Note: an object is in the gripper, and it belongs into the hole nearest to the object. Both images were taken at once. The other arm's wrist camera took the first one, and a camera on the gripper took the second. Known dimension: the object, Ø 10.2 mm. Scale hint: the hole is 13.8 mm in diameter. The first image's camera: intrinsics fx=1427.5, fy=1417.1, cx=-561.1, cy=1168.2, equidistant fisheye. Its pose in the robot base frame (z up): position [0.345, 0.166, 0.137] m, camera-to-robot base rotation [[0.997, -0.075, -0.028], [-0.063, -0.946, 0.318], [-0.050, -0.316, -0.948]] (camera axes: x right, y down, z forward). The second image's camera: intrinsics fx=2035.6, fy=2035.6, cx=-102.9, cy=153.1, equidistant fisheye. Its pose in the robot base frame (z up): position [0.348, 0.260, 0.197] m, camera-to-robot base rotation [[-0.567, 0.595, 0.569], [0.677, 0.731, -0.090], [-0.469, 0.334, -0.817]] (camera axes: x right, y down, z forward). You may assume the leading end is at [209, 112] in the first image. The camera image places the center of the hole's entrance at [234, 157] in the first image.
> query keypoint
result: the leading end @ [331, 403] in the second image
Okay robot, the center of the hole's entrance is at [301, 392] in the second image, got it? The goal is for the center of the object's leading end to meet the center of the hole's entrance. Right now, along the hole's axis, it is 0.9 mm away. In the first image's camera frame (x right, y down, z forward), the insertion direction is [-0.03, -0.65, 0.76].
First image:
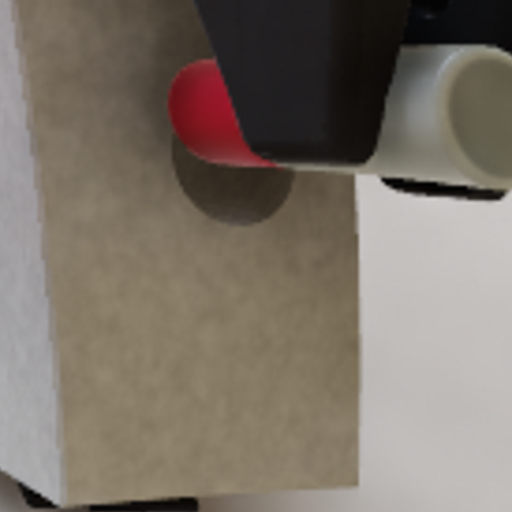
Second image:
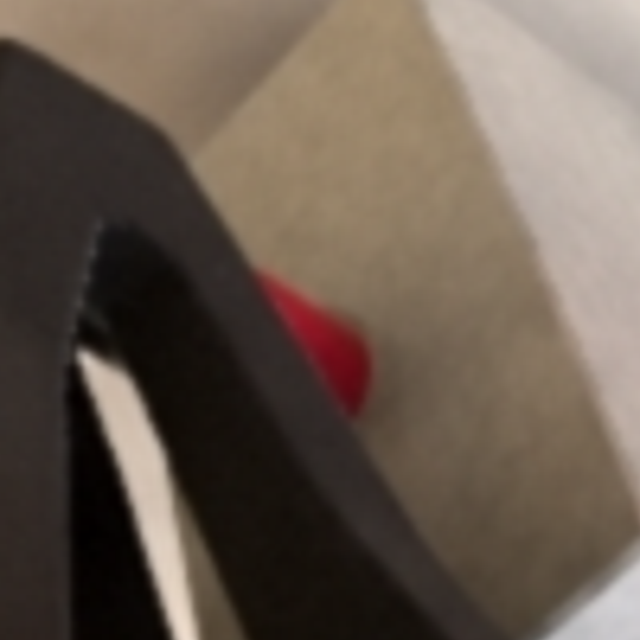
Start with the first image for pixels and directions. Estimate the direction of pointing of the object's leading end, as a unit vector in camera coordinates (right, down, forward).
[0.03, -0.63, 0.78]
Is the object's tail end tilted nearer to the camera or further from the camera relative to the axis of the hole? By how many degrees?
3 degrees nearer
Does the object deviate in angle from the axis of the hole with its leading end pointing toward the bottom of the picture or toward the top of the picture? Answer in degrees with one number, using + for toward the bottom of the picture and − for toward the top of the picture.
2
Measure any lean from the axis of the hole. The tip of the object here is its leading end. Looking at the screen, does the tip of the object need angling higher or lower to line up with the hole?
Higher
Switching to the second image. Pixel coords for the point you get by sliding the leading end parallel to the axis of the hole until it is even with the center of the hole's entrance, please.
[341, 408]
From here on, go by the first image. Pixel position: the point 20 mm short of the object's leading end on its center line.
[319, 111]
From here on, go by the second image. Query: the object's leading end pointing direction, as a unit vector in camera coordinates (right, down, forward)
[0.79, 0.46, 0.40]
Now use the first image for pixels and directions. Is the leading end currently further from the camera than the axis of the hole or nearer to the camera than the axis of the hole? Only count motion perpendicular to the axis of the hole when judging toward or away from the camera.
Nearer
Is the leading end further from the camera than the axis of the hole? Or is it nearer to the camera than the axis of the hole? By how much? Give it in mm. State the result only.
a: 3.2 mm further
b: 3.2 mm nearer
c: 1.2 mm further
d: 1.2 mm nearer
b
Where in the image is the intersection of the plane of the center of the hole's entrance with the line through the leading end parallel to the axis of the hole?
[204, 111]
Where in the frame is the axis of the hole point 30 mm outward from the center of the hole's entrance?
[426, 187]
